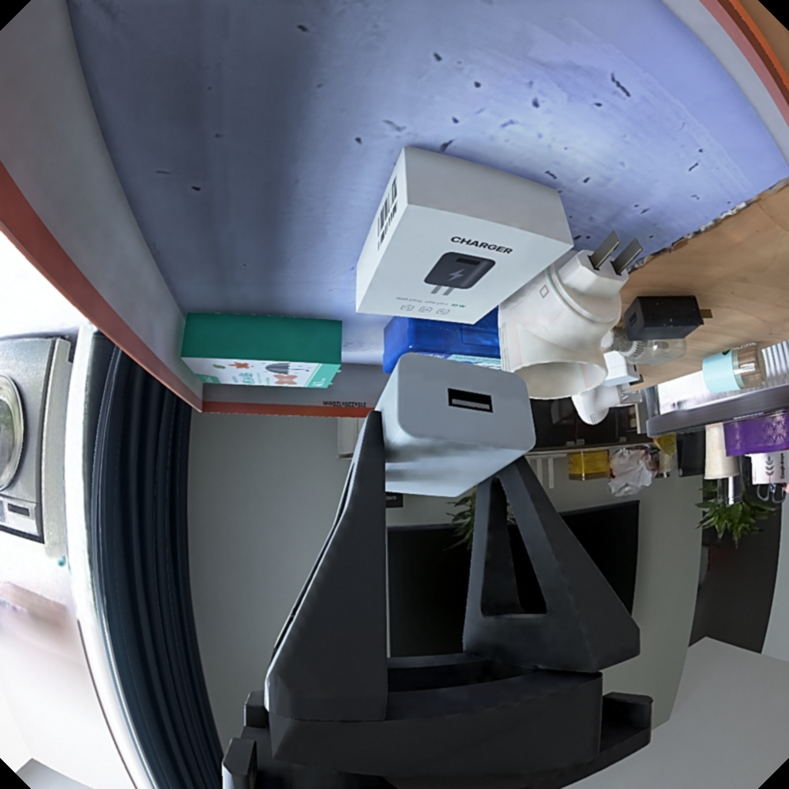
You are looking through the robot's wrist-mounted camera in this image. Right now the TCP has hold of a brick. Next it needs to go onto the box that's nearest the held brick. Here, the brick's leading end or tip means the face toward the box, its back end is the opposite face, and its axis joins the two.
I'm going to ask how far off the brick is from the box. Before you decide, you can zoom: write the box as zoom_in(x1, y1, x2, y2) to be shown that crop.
zoom_in(200, 90, 660, 550)
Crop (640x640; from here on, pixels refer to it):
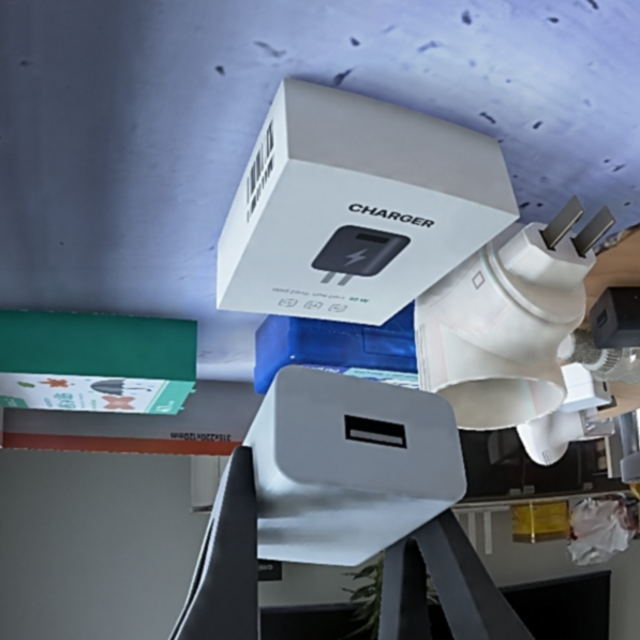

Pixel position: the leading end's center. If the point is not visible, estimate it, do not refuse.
(328, 434)

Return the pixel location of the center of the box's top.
(348, 265)

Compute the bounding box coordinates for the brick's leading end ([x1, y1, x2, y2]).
[231, 360, 448, 483]

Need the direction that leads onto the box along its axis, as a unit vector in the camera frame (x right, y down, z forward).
[-0.02, -0.98, 0.19]

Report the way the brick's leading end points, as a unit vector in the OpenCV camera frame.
[0.02, -0.86, 0.51]

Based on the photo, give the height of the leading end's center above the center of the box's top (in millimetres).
43.7 mm

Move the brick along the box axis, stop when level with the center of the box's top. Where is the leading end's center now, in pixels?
(319, 267)

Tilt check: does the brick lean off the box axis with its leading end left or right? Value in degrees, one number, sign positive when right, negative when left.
-0.4

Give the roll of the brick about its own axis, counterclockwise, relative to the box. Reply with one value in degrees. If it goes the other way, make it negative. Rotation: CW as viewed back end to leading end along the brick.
0.5

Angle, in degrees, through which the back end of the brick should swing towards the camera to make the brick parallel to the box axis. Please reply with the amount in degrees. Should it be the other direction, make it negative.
-19.7

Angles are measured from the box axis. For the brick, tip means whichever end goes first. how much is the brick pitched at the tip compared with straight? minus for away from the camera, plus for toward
-19.7°

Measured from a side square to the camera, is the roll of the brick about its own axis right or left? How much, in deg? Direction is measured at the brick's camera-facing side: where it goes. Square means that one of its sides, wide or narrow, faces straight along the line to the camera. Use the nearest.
Right, 21.9°

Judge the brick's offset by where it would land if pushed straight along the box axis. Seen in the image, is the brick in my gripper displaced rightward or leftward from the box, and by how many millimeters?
Leftward, 7.5 mm
